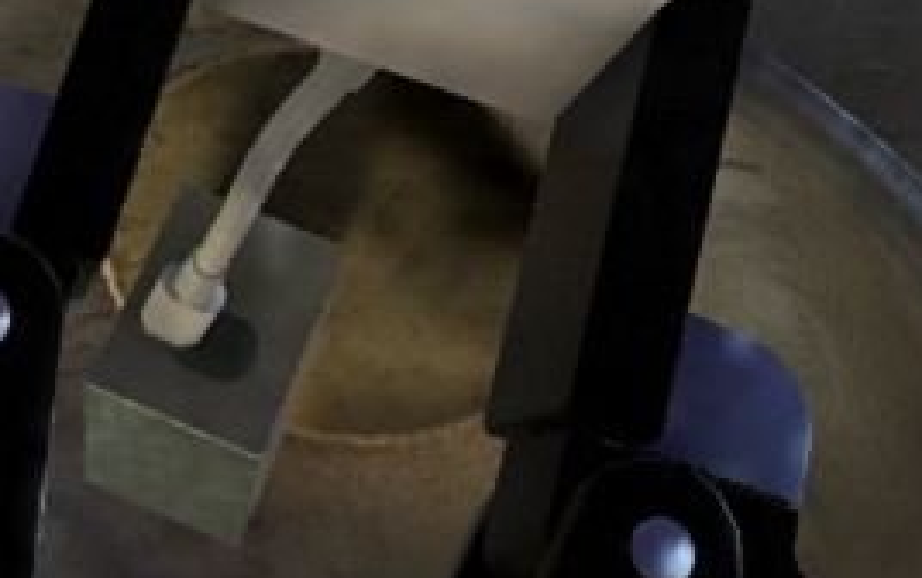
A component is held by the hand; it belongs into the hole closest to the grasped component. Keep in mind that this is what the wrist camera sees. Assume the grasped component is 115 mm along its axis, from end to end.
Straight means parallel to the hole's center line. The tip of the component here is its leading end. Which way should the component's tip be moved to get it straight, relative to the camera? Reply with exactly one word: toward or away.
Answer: toward

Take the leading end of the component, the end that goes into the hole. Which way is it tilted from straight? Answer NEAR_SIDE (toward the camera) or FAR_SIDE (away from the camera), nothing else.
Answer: FAR_SIDE

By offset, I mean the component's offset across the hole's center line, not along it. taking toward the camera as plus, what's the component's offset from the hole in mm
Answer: +1.1 mm

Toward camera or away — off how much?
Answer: 1.1 mm toward the camera.

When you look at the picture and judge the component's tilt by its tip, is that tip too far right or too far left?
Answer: The tip is too far left.

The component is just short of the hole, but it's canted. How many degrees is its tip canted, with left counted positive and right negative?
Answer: +11°

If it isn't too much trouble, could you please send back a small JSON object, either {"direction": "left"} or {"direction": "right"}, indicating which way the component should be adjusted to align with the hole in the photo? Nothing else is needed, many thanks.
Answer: {"direction": "right"}

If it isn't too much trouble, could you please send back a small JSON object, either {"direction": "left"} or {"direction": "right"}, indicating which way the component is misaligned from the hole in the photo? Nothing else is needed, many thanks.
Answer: {"direction": "left"}
